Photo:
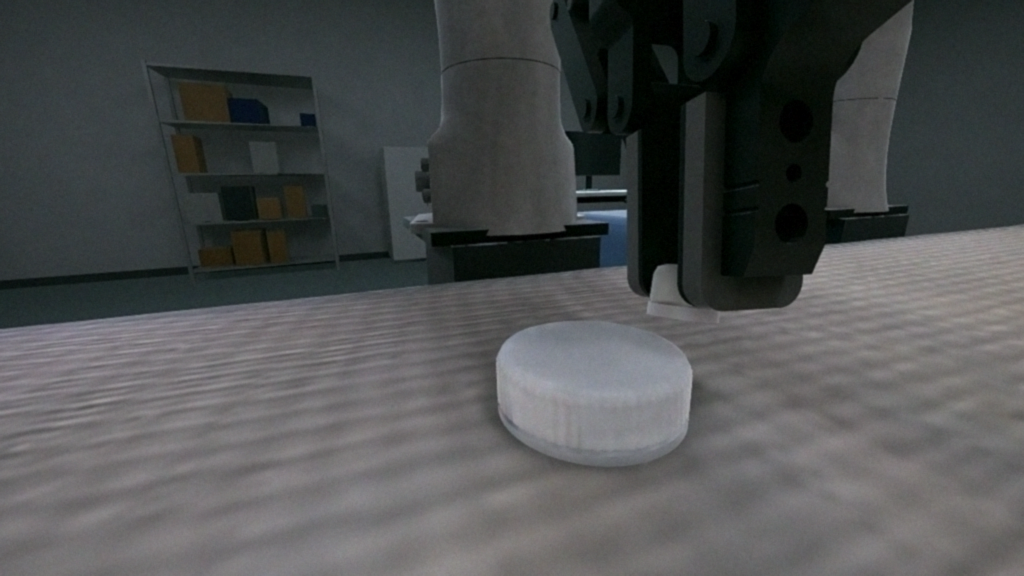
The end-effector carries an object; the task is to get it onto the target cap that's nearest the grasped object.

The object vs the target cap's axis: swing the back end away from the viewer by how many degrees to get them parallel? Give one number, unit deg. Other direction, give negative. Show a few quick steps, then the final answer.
If it were straight, the object would be seen about 72° from end-on
It's seen about 86° from end-on
Its back end leans 86 - 72 = 14° away from the viewer, so its lower end points toward the viewer
Final answer: -14
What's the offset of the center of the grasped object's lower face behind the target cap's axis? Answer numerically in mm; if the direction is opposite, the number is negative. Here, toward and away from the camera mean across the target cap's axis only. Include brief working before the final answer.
Lower end at [681, 317], target cap at [590, 348]
Gap along the axis ≈ 4.7 mm
Pushed straight on, it lands at [679, 338]
Its miss has a component of 19.0 px away from the viewer
Scale that way ≈ 1.79 px/mm
Offset = 19.0 / 1.79 = 10.6 mm
Final answer: 10.6
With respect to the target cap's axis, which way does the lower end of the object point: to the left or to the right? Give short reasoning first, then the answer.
Lower end at [681, 317]
10 mm back along its center line: [687, 270]
If it were straight, that would be at [685, 271]
The difference has a component of 2.5 px to the right
At about 5.24 px/mm, that's 2.5 / 5.24 = 0.5 mm
Its back end leans asin(0.5 / 10) = 3° that way, so its lower end points to the left
Final answer: left
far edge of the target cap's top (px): [600, 319]
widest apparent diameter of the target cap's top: 191 px
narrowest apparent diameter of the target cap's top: 76 px
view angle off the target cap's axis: 67°
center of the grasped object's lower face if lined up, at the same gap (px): [591, 326]
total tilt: 14°
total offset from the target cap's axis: 20.4 mm
